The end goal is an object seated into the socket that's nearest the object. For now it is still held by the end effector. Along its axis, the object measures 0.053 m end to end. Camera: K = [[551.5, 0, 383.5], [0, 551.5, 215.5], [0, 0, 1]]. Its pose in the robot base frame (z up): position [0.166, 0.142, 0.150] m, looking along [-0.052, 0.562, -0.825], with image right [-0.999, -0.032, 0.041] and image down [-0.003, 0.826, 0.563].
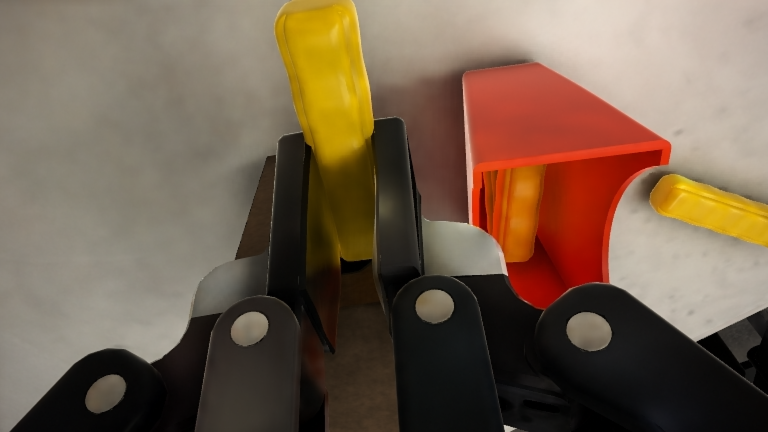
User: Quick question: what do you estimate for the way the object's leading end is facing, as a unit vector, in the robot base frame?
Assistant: [-0.18, 0.98, -0.09]
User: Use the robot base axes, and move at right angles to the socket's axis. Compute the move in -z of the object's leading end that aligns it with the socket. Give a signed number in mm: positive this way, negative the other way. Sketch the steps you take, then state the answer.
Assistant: Move right ≈ -5.5 mm, along [-0.97, -0.19, -0.15]
Move away from the camera ≈ 5.2 mm, along [0.15, 0.03, -0.99]
z: -5.5 × -0.15 + 5.2 × -0.99 = -4.3 mm
Answer: 4.3
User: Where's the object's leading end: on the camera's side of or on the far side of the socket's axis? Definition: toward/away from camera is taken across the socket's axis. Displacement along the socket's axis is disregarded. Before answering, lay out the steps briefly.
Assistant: Leading end at (365, 246), socket at (342, 255)
Gap along the axis ≈ 5.0 mm
Pushed straight in, it lands at (369, 263)
Its miss has a component of 14.1 px towards the camera
Scale that way ≈ 2.71 px/mm
Offset = 14.1 / 2.71 = 5.2 mm
Answer: Camera's side
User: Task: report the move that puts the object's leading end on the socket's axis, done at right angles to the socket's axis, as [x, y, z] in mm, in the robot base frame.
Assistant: [6.1, 1.2, -4.3]
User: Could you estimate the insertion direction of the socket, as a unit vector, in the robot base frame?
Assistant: [-0.19, 0.98, 0.00]
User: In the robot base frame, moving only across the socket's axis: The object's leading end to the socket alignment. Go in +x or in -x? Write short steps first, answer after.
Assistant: Move right ≈ -5.5 mm, along [-0.97, -0.19, -0.15]
Move away from the camera ≈ 5.2 mm, along [0.15, 0.03, -0.99]
x: -5.5 × -0.97 + 5.2 × 0.15 = 6.1 mm
Answer: +x
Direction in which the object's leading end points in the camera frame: [0.14, 0.76, 0.63]
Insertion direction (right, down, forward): [0.16, 0.81, 0.56]
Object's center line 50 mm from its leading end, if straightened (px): (312, 13)
